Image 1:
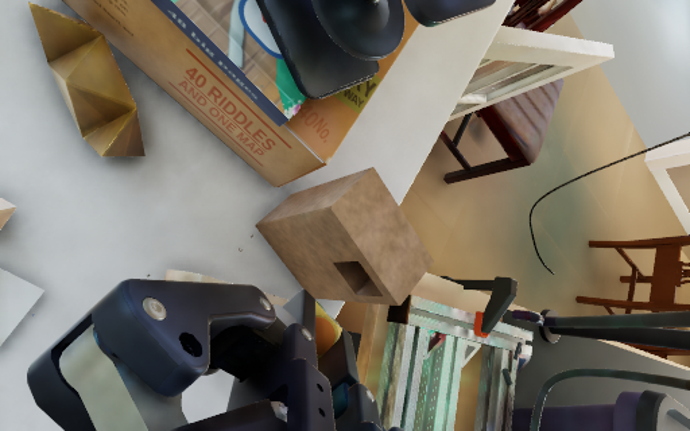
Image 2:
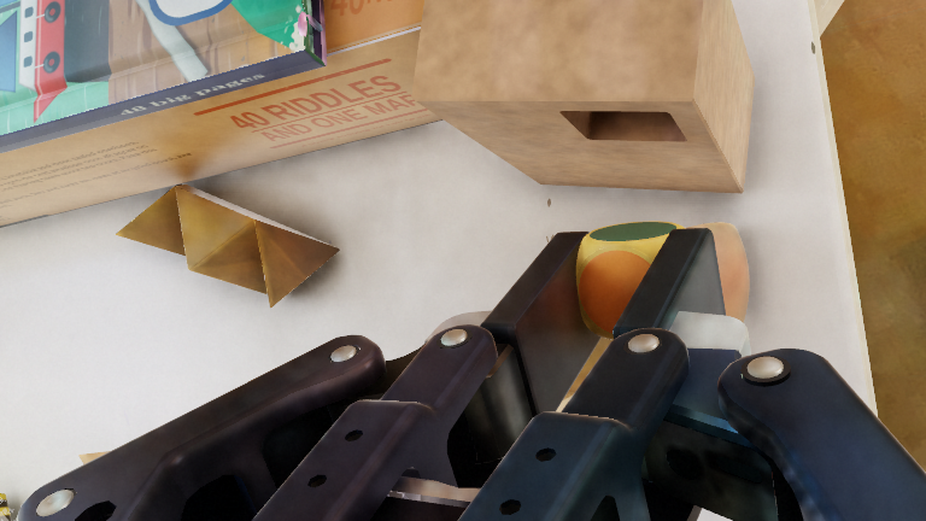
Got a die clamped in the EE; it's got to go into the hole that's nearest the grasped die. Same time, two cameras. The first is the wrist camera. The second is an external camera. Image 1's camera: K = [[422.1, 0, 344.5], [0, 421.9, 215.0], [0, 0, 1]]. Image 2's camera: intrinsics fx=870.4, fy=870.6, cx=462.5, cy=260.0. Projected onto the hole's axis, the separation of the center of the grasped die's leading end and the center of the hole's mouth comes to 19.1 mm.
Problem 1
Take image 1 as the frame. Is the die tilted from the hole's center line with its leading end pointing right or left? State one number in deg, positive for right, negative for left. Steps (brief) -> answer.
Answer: Leading end at (327, 313)
10 mm back along its center line: (310, 329)
If it were straight, that would be at (312, 330)
The difference has a component of 1.8 px left
At about 2.37 px/mm, that's 1.8 / 2.37 = 0.8 mm
Its back end leans asin(0.8 / 10) = 5° that way, so its leading end points right
=> 5

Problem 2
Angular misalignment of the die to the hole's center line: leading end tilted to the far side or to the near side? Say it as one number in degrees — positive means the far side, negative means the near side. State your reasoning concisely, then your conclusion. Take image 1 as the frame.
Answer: Leading end at (327, 313)
10 mm back along its center line: (310, 329)
If it were straight, that would be at (312, 330)
The difference has a component of 2.8 px to the far side
At about 0.71 px/mm, that's 2.8 / 0.71 = 3.9 mm
Its back end leans asin(3.9 / 10) = 23° that way, so its leading end points to the near side
=> -23

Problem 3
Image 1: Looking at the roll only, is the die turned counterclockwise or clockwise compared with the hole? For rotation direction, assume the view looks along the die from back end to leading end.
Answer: counterclockwise

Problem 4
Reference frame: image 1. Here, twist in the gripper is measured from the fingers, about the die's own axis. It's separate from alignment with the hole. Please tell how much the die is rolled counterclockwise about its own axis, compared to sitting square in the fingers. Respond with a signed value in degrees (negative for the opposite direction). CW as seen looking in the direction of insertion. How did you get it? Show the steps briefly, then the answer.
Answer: Across its leading end, its midline runs from (313, 297) to (342, 328)
Square in the fingers, that would run from (312, 297) to (342, 328)
So it's rolled about 1° clockwise
=> -1

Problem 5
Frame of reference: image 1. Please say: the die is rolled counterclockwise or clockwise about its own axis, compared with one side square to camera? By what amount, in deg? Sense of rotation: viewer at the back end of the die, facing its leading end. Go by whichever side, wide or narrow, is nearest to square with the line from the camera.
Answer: clockwise, 21°

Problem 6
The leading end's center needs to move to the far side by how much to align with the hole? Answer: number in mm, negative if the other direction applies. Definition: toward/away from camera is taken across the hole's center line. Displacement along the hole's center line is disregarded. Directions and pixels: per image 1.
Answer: -5.3
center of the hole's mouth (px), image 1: (357, 279)
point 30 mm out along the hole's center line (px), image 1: (313, 328)
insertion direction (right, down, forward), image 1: [0.61, -0.60, 0.52]
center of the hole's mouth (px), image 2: (625, 126)
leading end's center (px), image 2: (632, 231)
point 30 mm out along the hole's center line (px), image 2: (607, 283)
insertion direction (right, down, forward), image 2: [0.13, -0.99, 0.09]
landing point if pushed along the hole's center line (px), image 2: (643, 133)
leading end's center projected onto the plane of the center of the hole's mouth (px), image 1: (354, 283)

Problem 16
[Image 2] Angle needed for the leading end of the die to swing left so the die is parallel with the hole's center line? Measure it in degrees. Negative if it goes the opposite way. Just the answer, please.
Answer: -11

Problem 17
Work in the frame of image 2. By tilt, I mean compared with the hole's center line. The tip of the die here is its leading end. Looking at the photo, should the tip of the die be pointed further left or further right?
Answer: It should be pointed further right.
